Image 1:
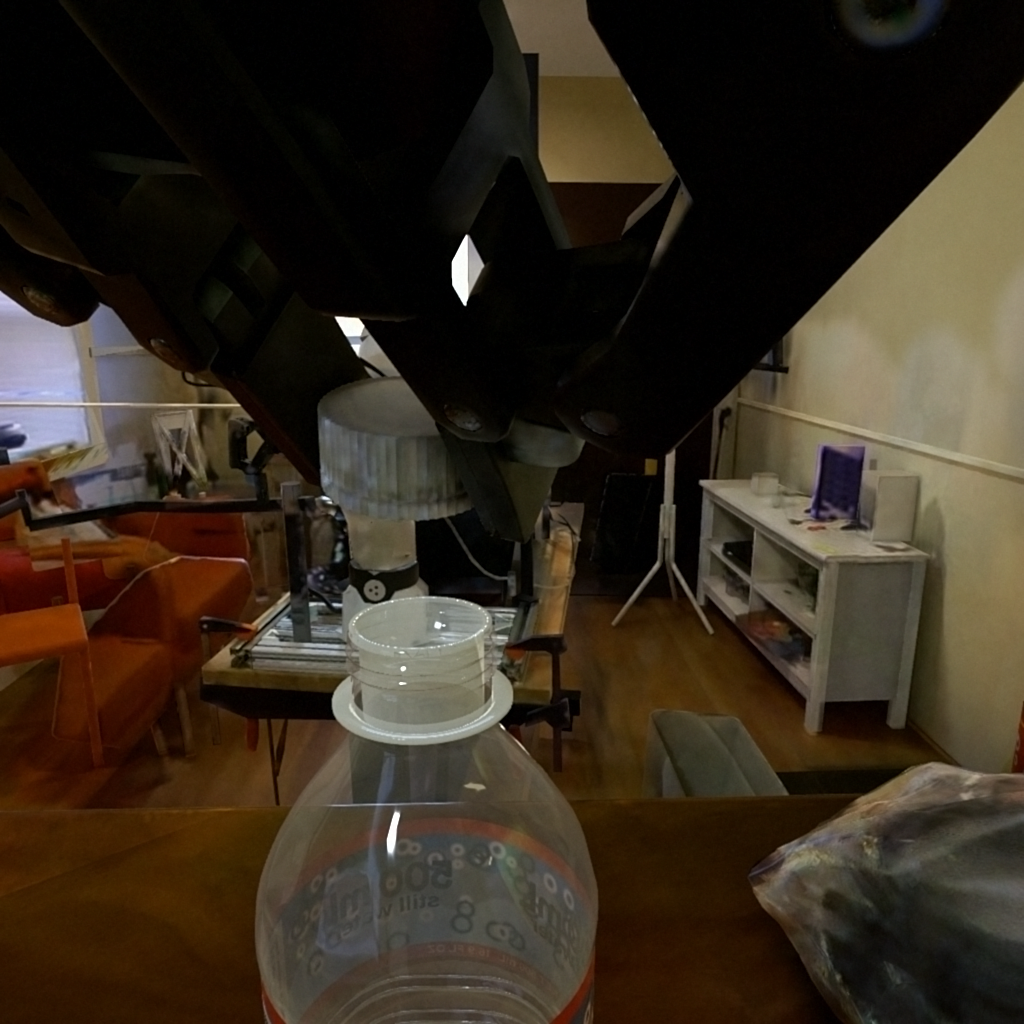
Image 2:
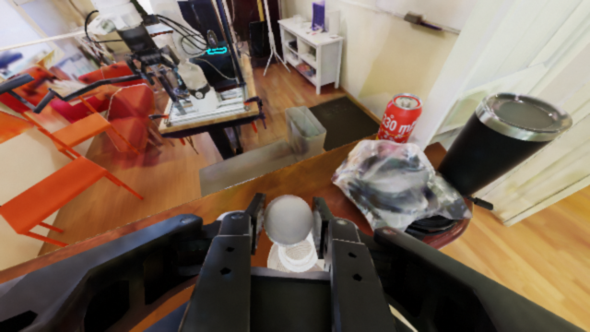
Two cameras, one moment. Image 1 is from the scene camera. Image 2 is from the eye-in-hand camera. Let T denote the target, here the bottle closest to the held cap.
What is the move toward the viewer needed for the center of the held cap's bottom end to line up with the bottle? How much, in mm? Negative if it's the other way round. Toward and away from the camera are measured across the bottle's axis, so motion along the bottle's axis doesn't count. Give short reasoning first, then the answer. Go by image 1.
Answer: Image 1: leading end at (409, 480), bottle at (421, 620)
Image 2: leading end at (287, 222), bottle at (297, 243)
Let g be the gap along the axis, d the offset away from image 1's camera, and s the offset to the right in image 1
s ≈ -1.2 mm
In image 1 it looks 24.5 mm out along the axis: 0.93 g + 0.37 d = 24.5
In image 2 it looks 13.6 mm out along the axis: 0.31 g + 0.92 d + 0.25 s = 13.6
Solving: g = 23.5 mm, d = 7.2 mm
Answer: 7.2
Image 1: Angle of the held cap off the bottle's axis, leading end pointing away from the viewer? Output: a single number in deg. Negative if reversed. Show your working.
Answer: If it were straight, the held cap would be seen about 79° from end-on
It's seen about 64° from end-on
Its upper end leans 79 - 64 = 15° toward the viewer, so its leading end points away from the viewer
Answer: 15
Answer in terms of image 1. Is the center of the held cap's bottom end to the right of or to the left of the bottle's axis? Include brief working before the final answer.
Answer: Leading end at (409, 480), bottle at (421, 620)
Gap along the axis ≈ 23.5 mm
Pushed straight on, it lands at (413, 606)
Its miss has a component of 7.0 px to the left
Scale that way ≈ 5.62 px/mm
Offset = 7.0 / 5.62 = 1.2 mm
Answer: left
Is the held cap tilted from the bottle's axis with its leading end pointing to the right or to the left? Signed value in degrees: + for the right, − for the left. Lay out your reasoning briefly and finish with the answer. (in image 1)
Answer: Leading end at (409, 480)
10 mm back along its center line: (408, 428)
If it were straight, that would be at (408, 424)
The difference has a component of 0.6 px to the right
At about 5.87 px/mm, that's 0.6 / 5.87 = 0.1 mm
Its upper end leans asin(0.1 / 10) = 1° that way, so its leading end points to the left
Answer: -1
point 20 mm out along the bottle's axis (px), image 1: (418, 509)
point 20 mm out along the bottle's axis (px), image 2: (295, 233)
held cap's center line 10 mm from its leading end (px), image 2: (288, 219)
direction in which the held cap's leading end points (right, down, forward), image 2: [-0.05, 0.45, 0.89]
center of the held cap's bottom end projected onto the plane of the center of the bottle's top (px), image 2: (291, 235)
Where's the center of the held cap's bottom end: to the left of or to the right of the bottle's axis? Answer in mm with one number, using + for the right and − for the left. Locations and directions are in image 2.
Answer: -2.9
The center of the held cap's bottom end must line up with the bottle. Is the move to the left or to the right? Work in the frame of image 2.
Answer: right
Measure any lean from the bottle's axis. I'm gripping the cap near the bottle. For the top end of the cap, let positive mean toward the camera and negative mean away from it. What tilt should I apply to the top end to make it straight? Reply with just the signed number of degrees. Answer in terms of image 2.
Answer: -15
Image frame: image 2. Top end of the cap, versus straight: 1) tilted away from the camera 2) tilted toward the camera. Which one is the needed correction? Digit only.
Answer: 1
